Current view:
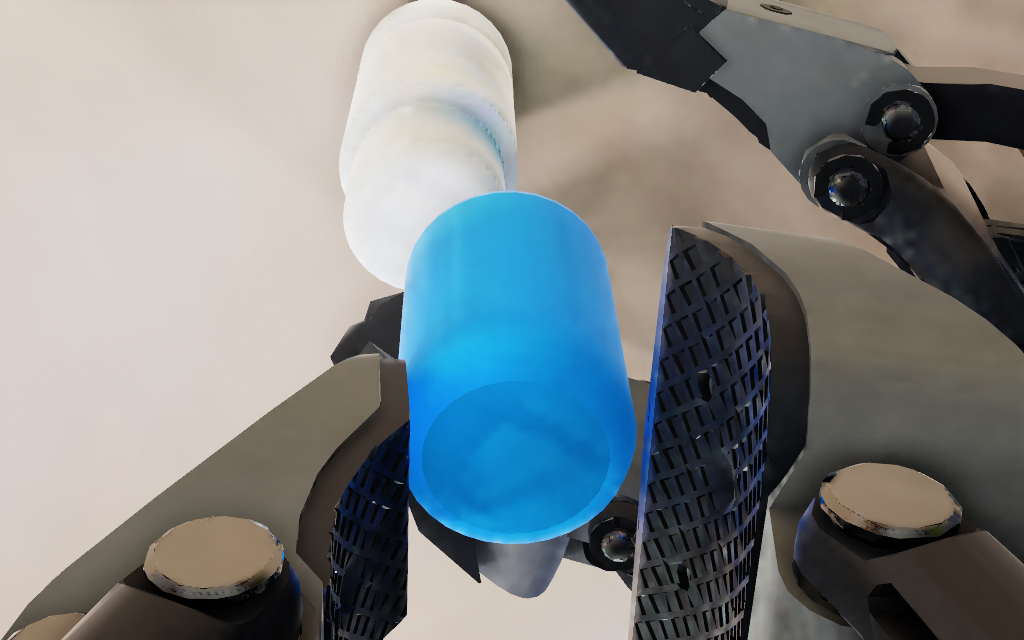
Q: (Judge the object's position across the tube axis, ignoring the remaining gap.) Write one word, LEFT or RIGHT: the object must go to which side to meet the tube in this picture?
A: LEFT
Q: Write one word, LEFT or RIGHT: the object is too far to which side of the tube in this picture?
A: RIGHT
